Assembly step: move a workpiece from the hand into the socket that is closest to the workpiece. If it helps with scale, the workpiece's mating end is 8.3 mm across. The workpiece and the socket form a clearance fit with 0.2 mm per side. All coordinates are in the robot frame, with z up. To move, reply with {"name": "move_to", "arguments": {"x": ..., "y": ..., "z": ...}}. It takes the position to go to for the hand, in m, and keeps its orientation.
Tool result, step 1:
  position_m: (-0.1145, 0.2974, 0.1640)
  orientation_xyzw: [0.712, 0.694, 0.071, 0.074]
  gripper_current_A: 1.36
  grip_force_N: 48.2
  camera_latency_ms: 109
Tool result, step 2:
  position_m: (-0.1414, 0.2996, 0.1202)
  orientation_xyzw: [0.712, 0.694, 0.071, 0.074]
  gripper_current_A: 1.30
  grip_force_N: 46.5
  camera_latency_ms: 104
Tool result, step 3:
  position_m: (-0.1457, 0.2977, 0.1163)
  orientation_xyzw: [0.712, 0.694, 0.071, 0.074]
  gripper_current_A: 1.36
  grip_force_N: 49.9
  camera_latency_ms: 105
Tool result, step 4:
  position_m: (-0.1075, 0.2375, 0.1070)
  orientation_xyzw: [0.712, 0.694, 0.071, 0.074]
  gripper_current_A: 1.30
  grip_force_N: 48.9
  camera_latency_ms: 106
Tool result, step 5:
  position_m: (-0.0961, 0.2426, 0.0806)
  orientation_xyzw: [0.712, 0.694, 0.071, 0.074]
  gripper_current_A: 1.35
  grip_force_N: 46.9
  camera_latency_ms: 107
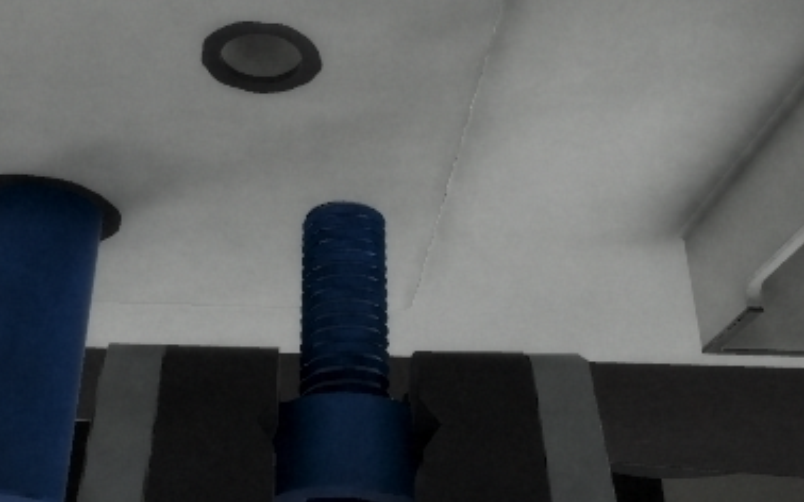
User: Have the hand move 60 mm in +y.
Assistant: {"name": "move_to", "arguments": {"x": -0.0961, "y": 0.3026, "z": 0.0806}}

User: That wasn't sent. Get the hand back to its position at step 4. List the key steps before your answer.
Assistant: Now at (-0.0961, 0.2426, 0.0806)
Move by (-0.0114, -0.0051, 0.0264)
x: -0.0961 - 0.0114 = -0.1075
y: 0.2426 - 0.0051 = 0.2375
z: 0.0806 + 0.0264 = 0.1070
Final answer: {"name": "move_to", "arguments": {"x": -0.1075, "y": 0.2375, "z": 0.1070}}
